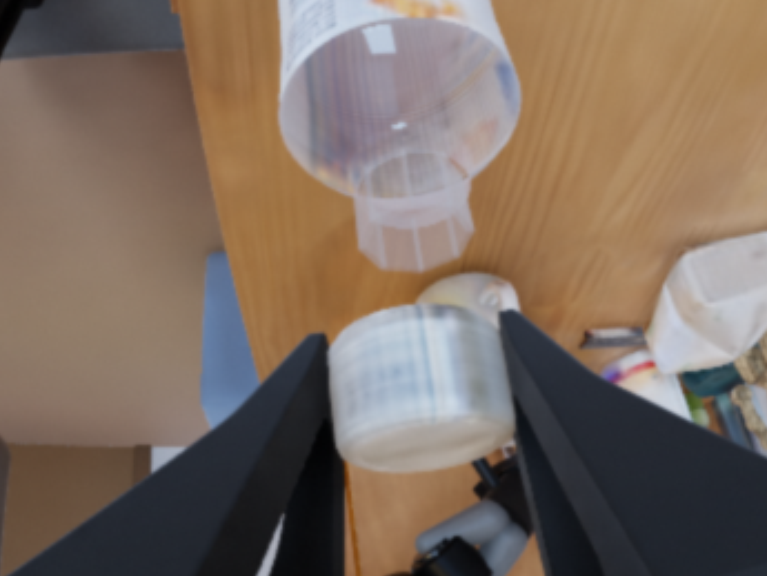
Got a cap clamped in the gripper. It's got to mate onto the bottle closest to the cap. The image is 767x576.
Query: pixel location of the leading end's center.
(413, 341)
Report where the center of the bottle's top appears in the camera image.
(416, 240)
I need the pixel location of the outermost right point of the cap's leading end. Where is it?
(491, 329)
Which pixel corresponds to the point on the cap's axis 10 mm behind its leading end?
(420, 395)
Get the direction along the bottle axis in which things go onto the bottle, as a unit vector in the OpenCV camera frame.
[-0.15, -0.73, 0.66]
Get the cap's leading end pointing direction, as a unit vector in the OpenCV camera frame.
[-0.14, -0.75, 0.64]
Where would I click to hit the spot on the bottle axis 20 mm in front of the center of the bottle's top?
(430, 323)
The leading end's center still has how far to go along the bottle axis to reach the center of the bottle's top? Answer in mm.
29.4 mm
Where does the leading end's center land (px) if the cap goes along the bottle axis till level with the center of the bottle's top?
(393, 209)
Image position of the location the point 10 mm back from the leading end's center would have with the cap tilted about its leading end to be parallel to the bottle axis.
(421, 394)
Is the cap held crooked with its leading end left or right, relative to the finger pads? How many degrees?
2° left
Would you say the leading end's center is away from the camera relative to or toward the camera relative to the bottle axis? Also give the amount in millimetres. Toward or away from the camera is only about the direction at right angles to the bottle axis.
11.2 mm toward
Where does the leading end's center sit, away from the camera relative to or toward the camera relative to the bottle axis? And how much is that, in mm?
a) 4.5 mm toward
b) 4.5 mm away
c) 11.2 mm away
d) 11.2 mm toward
d
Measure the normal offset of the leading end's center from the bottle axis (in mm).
11.8
